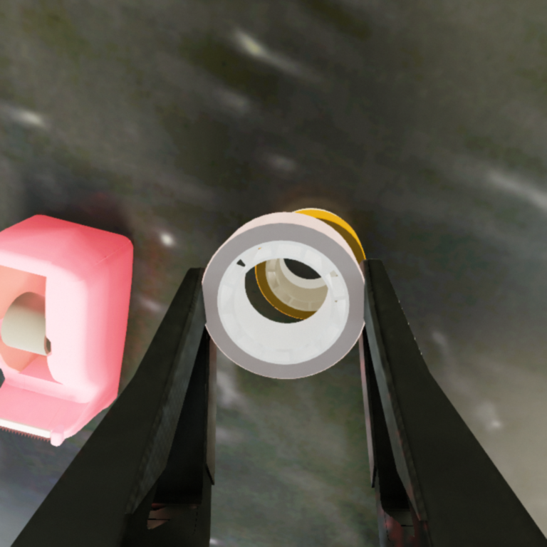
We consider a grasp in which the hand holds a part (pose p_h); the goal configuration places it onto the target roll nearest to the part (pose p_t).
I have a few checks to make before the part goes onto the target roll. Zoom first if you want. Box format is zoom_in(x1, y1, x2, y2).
zoom_in(120, 110, 440, 430)
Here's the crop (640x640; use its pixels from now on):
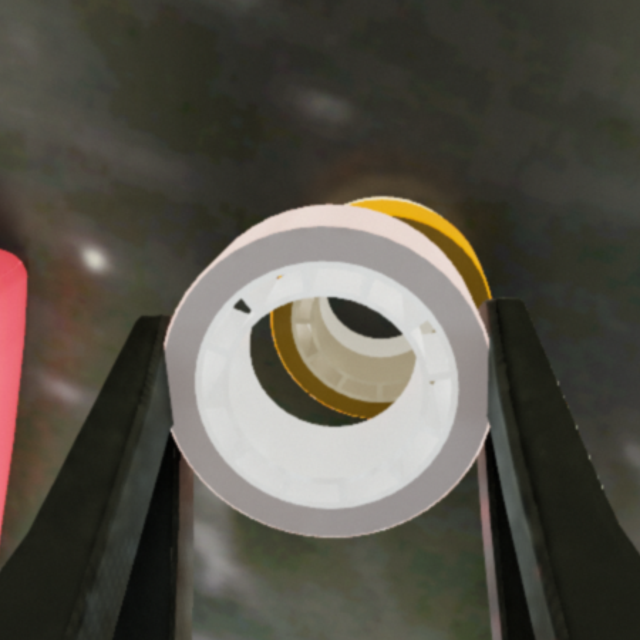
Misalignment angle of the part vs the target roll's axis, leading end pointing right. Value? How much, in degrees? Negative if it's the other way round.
0
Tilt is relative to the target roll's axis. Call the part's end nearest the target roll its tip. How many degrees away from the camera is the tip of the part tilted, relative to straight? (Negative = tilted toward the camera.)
5°
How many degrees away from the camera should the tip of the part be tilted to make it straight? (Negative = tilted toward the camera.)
-5°
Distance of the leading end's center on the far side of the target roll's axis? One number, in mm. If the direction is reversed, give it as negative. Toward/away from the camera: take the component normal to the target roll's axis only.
-7.1
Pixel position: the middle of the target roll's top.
(380, 322)
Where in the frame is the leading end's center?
(332, 349)
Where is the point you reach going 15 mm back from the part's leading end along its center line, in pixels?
(325, 384)
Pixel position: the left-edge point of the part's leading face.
(189, 337)
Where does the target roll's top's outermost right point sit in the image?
(493, 331)
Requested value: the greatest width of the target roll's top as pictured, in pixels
223 px
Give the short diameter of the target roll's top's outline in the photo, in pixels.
207 px
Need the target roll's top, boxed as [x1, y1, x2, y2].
[270, 212, 492, 420]
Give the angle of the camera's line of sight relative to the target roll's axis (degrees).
21°
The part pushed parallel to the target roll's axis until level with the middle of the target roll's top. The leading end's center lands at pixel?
(342, 283)
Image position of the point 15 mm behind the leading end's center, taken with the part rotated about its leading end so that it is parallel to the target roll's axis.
(325, 393)
